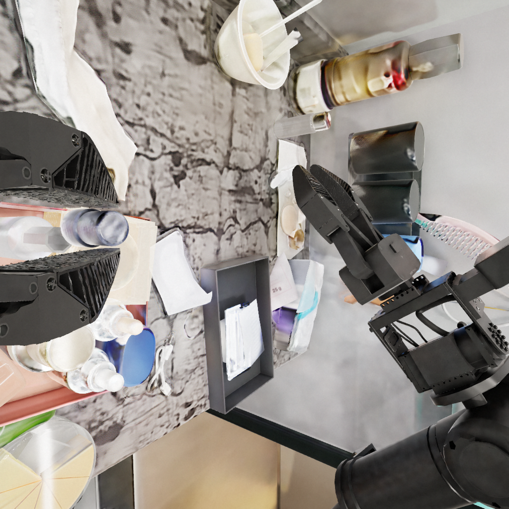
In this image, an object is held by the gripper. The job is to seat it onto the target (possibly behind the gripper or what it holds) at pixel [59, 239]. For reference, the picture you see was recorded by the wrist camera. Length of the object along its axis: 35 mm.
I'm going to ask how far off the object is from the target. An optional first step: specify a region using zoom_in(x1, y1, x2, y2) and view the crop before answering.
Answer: zoom_in(10, 170, 130, 290)
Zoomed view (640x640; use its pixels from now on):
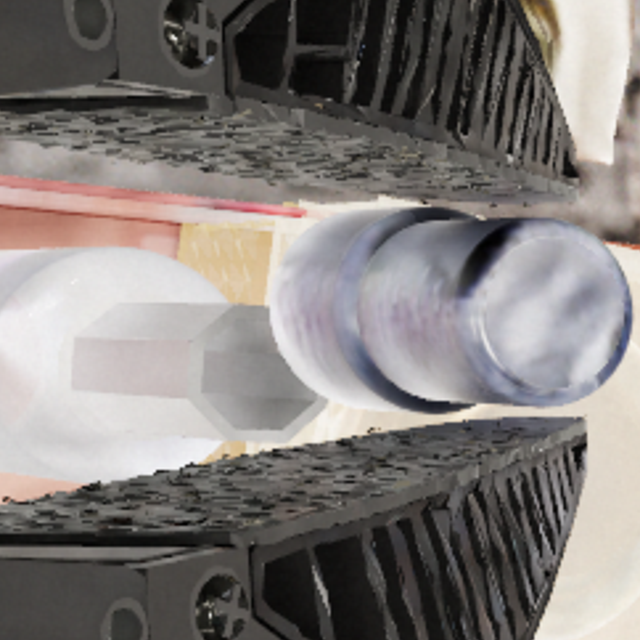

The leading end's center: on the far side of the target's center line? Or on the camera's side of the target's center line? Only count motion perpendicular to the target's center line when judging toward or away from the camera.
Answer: Far side

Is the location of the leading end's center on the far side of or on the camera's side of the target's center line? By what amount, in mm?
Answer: 1.5 mm to the far side

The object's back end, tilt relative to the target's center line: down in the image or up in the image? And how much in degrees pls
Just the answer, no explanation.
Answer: 0°

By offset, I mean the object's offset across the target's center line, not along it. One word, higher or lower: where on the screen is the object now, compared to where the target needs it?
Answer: higher

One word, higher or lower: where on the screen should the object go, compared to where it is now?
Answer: lower
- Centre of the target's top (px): [261, 373]
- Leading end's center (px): [373, 309]
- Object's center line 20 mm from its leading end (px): [472, 311]
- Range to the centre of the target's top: 24.1 cm
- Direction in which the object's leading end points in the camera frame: [-0.79, -0.05, 0.61]
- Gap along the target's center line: 21.7 mm
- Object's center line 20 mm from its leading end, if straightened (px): [476, 310]
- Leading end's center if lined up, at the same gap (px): [359, 378]
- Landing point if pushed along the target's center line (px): [275, 309]
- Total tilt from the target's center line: 1°
